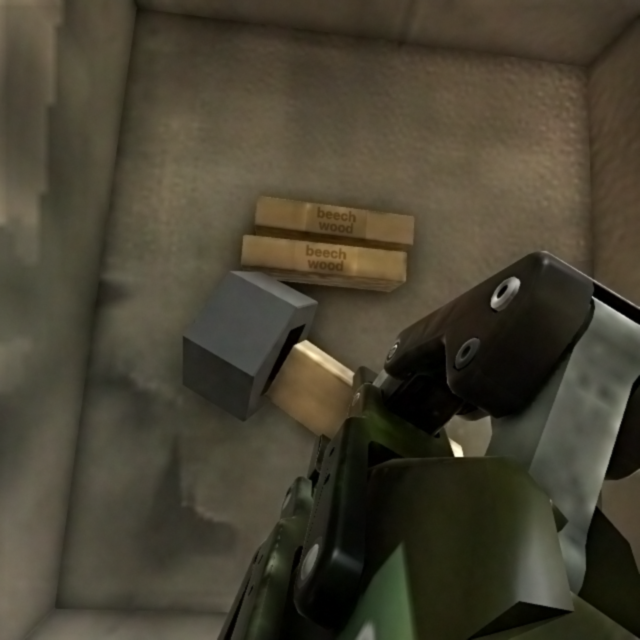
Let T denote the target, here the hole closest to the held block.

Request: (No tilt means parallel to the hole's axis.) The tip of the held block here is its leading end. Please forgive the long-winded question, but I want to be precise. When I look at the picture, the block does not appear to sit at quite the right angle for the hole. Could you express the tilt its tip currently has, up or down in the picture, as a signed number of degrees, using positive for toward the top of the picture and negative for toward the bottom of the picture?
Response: +4°
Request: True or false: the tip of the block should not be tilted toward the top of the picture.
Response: True
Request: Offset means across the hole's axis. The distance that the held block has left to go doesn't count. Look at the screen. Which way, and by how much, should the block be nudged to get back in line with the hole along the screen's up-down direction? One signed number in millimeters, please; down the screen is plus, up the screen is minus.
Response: -2.4 mm
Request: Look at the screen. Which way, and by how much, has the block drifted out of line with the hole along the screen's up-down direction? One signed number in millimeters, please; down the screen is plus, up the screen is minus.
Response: +2.4 mm
